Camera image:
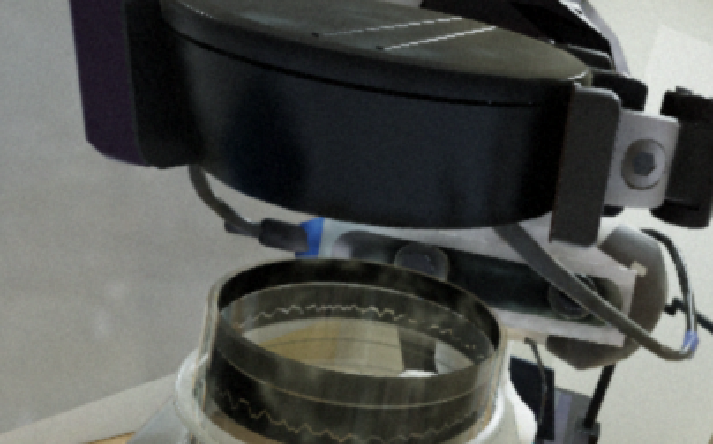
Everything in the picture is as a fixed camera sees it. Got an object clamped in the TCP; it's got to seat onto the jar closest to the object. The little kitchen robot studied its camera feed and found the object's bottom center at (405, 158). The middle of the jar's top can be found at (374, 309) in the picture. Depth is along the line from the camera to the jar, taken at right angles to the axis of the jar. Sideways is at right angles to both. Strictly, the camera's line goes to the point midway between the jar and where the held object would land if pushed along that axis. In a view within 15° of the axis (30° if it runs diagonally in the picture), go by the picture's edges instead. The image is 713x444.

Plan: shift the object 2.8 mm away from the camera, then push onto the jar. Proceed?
No. Tilt the object's tail end 9 degrees right and 7 degrees away from the camera, pivoting on its bottom. Then make that move, and push it straight on.

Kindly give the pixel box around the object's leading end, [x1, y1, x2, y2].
[191, 107, 574, 231]

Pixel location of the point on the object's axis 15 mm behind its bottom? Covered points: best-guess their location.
(405, 59)

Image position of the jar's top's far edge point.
(383, 261)

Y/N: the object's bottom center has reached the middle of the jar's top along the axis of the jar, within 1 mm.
no

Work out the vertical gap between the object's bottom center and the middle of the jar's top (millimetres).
29.0 mm

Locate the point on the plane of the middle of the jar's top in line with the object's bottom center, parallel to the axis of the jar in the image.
(377, 316)
